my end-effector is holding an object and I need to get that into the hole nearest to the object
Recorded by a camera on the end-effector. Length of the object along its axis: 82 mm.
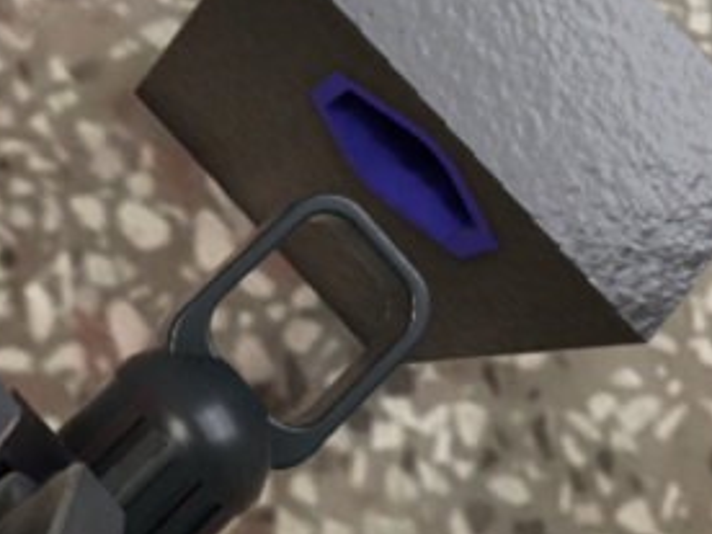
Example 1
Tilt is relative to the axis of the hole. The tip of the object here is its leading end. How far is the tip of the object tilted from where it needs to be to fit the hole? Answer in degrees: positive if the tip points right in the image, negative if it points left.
+1.7°
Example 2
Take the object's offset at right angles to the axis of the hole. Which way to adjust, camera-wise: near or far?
Far.
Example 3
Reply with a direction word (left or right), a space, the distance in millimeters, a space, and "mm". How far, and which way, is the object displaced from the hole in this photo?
right 6.1 mm
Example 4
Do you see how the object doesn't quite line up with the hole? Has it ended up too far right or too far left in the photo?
It's ended up too far right.
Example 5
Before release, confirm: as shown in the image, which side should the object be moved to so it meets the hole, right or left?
Left
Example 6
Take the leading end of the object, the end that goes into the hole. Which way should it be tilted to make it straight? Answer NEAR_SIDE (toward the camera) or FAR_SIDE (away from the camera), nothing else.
FAR_SIDE
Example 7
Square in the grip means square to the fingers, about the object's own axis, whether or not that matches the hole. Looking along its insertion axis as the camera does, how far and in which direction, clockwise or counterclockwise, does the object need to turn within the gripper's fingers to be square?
It needs to turn 4.9° clockwise in the fingers.
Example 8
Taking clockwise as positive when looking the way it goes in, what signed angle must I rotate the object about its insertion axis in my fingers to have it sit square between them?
4.9°
